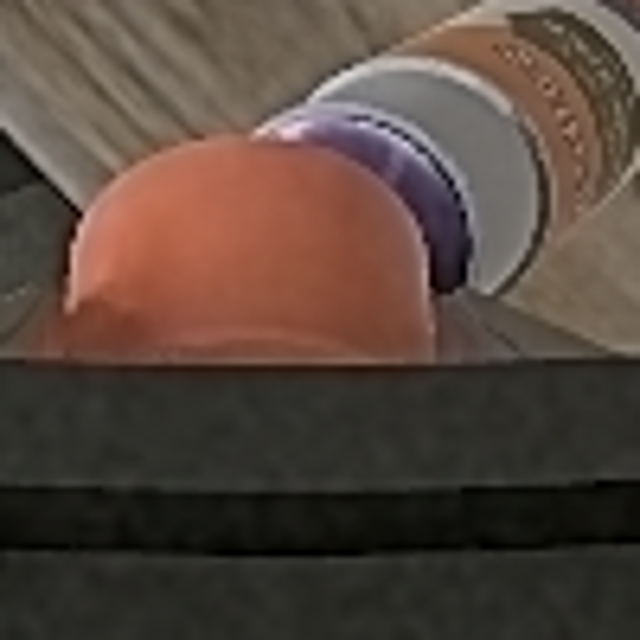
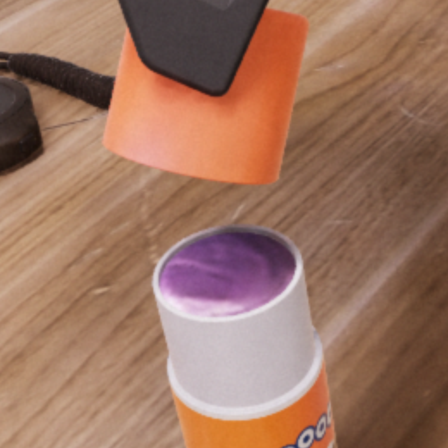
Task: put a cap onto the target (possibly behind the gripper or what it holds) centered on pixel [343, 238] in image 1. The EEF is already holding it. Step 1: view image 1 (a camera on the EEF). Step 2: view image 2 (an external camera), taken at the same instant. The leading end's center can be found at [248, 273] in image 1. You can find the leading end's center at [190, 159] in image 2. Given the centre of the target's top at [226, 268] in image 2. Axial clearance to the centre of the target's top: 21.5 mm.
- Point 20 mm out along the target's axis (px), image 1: [255, 294]
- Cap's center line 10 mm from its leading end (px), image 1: [249, 352]
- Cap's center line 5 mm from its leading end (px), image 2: [197, 127]
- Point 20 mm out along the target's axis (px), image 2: [206, 165]
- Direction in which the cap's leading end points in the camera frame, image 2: [-0.20, 0.97, 0.12]
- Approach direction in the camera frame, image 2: [0.17, 0.86, 0.48]
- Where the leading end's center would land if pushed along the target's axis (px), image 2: [213, 271]
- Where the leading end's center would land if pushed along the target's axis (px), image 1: [343, 214]
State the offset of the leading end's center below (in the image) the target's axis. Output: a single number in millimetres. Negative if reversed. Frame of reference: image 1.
-2.2
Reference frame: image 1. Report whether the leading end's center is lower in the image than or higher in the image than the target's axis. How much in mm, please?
Higher, 2.2 mm
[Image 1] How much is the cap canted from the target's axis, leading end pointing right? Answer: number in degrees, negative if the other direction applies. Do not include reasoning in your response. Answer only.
-20
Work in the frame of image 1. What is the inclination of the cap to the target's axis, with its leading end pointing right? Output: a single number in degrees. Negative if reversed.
-20
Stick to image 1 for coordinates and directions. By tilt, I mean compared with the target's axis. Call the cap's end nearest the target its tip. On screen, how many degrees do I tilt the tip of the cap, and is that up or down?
22°, down
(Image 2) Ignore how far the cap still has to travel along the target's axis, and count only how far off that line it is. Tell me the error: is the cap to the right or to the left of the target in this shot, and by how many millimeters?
To the left, 2.2 millimeters
